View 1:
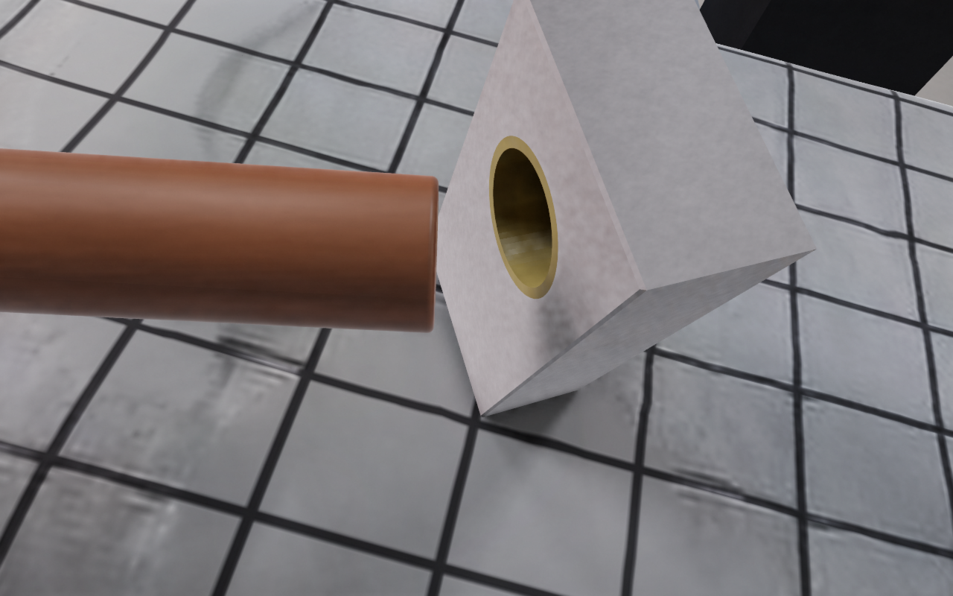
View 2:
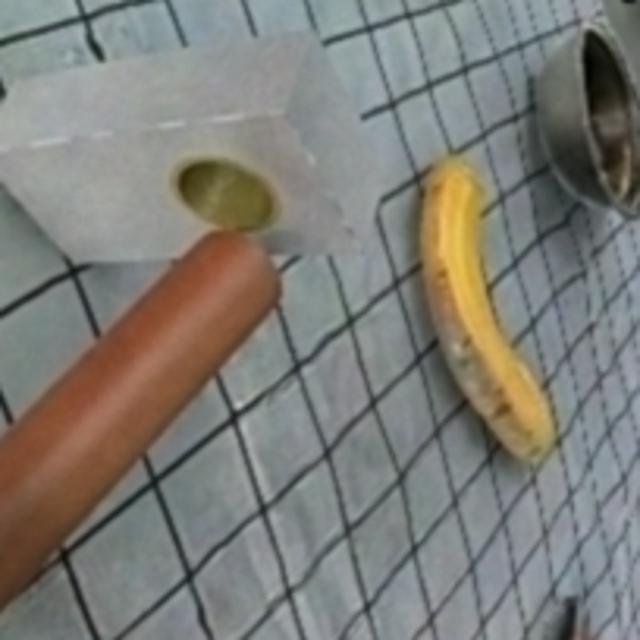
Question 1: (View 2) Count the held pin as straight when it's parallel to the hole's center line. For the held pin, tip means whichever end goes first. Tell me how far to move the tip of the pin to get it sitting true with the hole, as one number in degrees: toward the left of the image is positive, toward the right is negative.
18°
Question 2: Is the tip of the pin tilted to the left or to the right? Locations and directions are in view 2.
The tip is tilted to the right.
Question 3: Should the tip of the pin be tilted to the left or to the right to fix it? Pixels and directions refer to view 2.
The tip should be tilted to the left.
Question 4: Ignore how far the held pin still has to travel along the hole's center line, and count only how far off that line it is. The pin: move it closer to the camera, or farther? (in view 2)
Closer
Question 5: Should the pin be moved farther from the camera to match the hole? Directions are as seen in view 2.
No
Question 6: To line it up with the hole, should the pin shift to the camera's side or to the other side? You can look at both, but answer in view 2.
the camera's side
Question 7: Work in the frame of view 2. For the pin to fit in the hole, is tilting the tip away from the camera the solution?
No
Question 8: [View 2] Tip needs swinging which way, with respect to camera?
Toward the camera.
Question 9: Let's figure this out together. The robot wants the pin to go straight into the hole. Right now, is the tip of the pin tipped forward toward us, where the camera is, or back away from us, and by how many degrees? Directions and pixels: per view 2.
Back away from us, 10 degrees.
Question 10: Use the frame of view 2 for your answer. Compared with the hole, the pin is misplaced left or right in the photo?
Right
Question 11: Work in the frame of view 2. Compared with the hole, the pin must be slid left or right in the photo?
Left
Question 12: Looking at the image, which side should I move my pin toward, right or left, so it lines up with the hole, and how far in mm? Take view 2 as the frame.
Left, 11 mm
